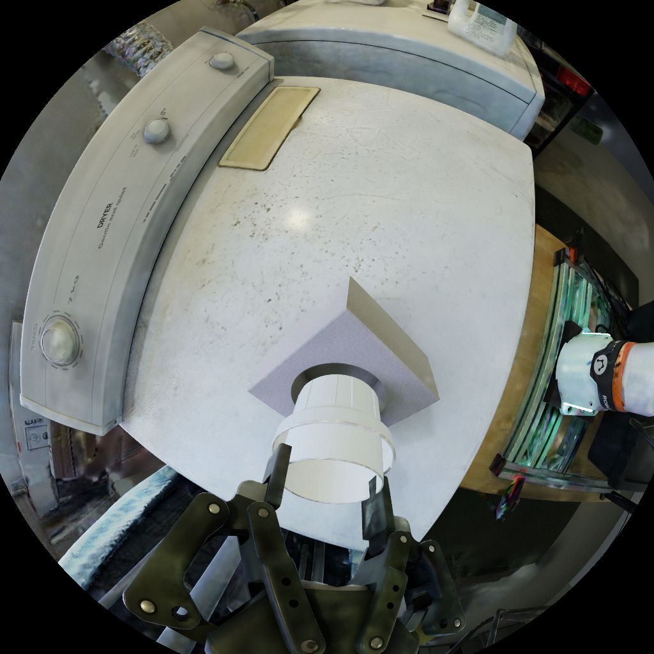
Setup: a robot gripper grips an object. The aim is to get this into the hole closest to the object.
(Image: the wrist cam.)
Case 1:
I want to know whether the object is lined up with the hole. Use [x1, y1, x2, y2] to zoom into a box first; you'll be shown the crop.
[210, 280, 440, 510]
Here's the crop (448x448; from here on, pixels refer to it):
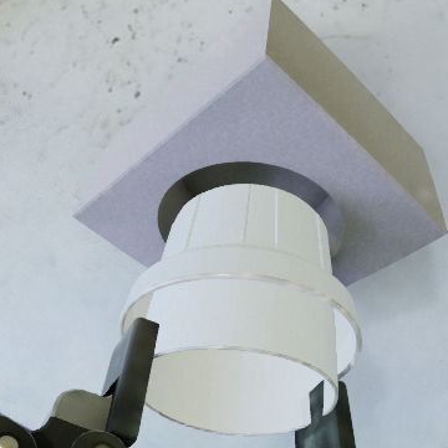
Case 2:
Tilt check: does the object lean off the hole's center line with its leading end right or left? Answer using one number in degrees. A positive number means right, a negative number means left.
-1.1
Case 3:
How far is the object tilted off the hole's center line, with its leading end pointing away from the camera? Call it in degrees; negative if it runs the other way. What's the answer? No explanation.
4.5
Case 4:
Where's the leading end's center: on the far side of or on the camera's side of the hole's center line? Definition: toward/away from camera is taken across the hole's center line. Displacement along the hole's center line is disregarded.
Camera's side
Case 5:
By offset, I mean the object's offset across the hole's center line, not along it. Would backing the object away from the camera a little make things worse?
No
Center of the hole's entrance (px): [249, 233]
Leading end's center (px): [249, 242]
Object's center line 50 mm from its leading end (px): [237, 357]
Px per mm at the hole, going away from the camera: 1.7
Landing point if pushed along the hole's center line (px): [251, 227]
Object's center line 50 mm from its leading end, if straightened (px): [233, 362]
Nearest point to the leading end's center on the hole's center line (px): [247, 248]
